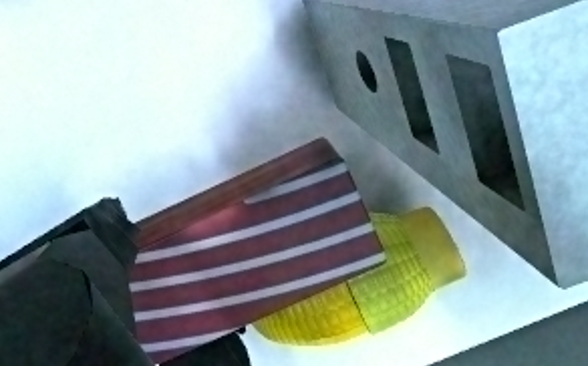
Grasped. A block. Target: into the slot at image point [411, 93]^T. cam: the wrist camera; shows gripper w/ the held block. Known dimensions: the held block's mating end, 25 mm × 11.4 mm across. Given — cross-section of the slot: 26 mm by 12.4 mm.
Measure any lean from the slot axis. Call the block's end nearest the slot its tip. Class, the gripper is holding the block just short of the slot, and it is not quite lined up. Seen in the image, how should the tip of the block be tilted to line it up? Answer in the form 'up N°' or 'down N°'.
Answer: down 4°
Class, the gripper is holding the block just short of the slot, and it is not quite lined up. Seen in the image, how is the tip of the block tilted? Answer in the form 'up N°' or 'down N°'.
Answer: up 4°
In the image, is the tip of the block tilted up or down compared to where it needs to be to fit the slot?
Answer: up
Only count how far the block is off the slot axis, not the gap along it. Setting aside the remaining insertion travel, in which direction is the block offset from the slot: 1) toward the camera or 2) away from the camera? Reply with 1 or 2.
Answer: 1
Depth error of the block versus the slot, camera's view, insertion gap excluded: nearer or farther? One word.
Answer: nearer
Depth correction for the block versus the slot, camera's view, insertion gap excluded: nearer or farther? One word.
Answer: farther
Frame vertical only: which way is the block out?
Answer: Toward the bottom
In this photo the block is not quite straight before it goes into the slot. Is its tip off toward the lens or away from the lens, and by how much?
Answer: Toward the lens, 4°
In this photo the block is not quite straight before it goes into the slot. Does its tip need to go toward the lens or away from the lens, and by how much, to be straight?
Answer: Away from the lens, 4°
